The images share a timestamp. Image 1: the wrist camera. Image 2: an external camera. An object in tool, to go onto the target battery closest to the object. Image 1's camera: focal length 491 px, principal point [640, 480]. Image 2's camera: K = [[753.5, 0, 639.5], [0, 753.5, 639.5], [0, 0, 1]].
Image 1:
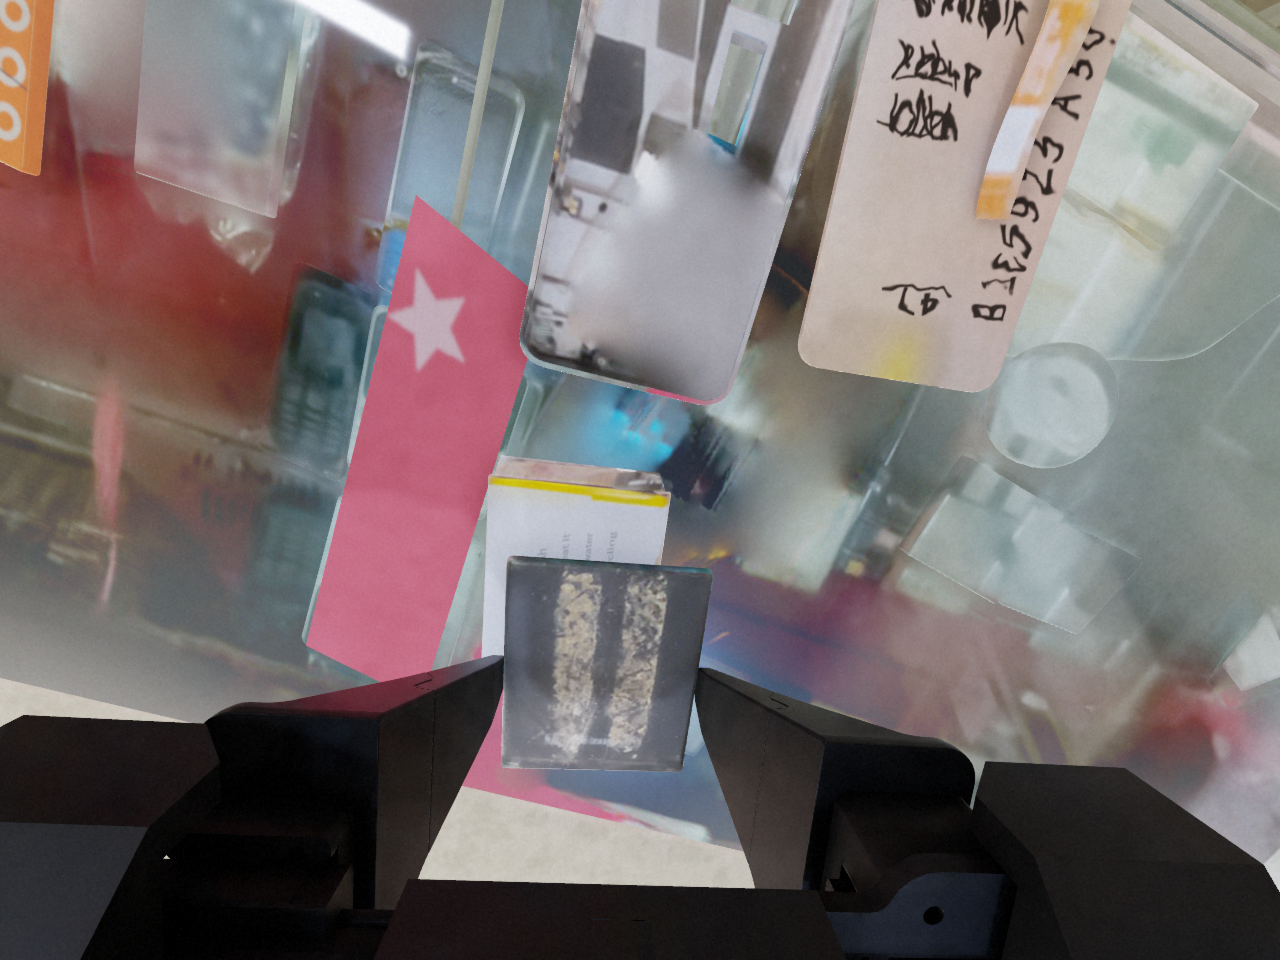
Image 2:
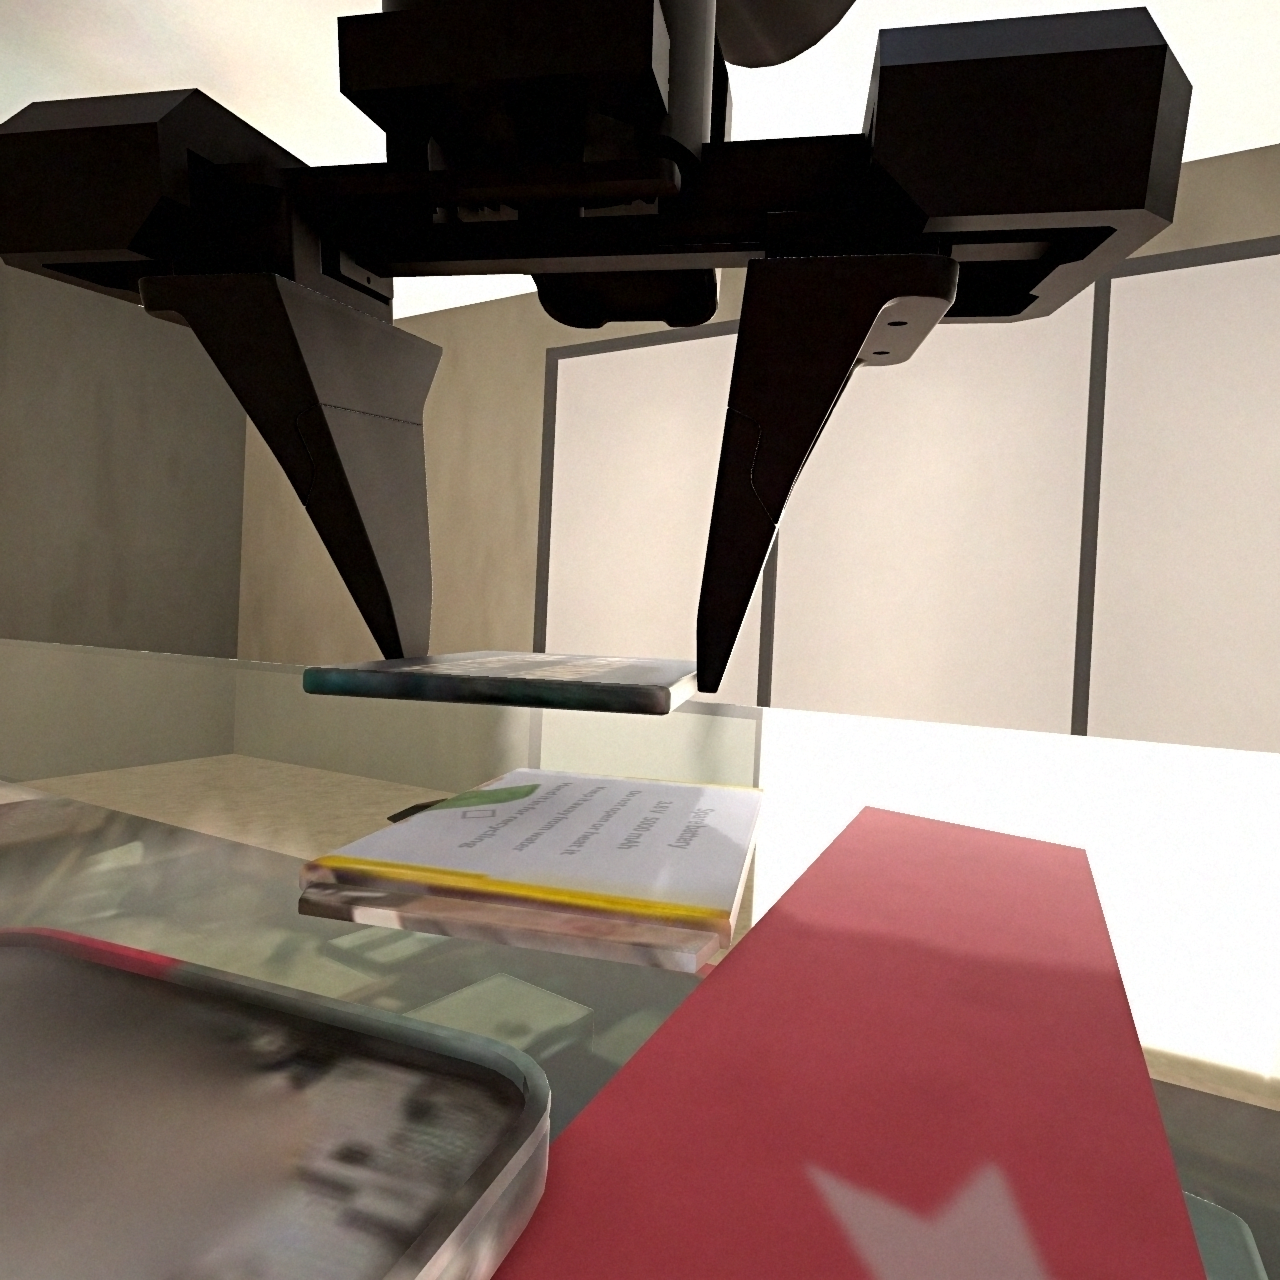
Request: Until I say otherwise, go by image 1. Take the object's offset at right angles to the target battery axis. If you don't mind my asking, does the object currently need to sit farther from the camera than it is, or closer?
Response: closer
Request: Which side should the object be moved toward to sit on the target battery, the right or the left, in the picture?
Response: left
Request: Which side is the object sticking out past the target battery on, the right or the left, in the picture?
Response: right
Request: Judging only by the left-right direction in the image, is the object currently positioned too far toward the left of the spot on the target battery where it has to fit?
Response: No
